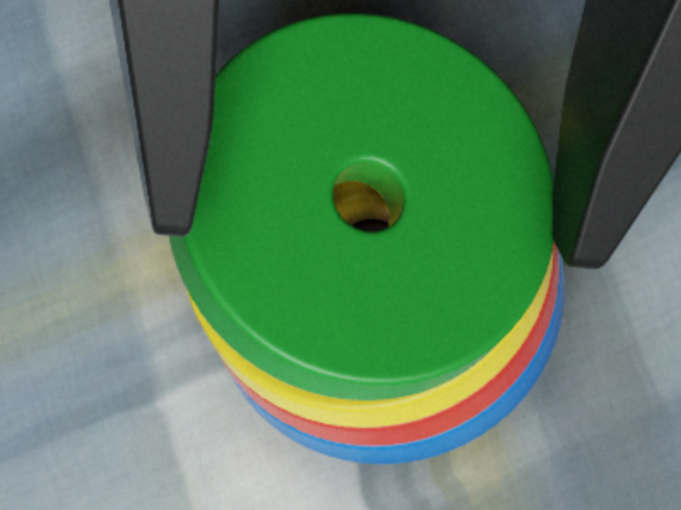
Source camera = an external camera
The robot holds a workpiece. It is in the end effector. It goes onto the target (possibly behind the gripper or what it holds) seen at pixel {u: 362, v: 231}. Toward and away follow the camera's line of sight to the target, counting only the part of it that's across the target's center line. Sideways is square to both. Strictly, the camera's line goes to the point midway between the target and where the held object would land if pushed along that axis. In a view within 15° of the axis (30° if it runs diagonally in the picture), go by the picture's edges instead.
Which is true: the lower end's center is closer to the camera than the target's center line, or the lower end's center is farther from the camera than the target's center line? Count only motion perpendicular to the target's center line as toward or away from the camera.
Closer

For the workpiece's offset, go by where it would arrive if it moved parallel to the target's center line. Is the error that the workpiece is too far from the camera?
No

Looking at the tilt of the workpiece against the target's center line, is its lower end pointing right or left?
Left

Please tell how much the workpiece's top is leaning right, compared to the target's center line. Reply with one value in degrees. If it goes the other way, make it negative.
19.3

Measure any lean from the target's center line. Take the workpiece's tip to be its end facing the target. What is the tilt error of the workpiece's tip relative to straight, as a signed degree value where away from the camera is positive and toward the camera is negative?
+8.7°

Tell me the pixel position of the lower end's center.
(353, 216)

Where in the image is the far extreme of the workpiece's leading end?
(292, 41)

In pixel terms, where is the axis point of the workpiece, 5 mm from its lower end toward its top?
(363, 202)

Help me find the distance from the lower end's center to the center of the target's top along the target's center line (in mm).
12.2 mm

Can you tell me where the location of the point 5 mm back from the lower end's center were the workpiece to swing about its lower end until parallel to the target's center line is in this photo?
(347, 201)

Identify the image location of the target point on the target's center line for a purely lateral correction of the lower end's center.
(347, 195)

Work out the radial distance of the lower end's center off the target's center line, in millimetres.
2.6 mm
